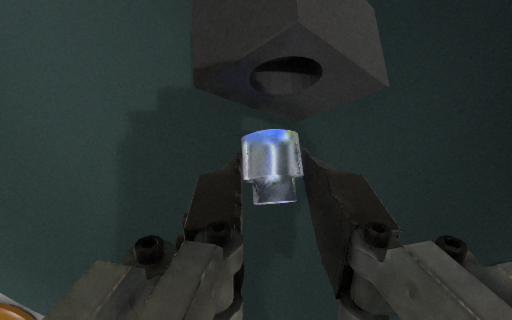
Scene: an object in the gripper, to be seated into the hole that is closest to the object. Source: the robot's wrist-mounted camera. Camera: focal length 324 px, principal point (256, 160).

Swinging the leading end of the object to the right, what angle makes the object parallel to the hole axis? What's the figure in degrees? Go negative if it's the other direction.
0

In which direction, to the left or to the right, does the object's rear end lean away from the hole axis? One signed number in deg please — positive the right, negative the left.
0

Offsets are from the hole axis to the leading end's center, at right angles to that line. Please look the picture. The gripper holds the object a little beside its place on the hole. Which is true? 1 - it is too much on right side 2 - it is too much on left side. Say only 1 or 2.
2

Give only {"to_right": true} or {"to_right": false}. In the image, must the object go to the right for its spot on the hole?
{"to_right": true}

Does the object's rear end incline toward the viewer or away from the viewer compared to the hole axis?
Away

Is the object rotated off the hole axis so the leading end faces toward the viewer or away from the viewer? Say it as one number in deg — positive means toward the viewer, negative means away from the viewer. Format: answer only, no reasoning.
+5

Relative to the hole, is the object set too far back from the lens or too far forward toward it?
Too far back from the lens, 7.9 mm.

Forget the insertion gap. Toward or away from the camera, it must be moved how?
Toward the camera
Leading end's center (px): (269, 135)
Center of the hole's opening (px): (285, 77)
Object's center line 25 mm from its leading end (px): (275, 199)
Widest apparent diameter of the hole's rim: 74 px
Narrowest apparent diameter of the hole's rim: 37 px
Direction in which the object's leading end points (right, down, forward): [-0.08, -0.98, 0.18]
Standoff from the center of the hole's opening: 19.4 mm
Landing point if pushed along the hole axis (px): (265, 89)
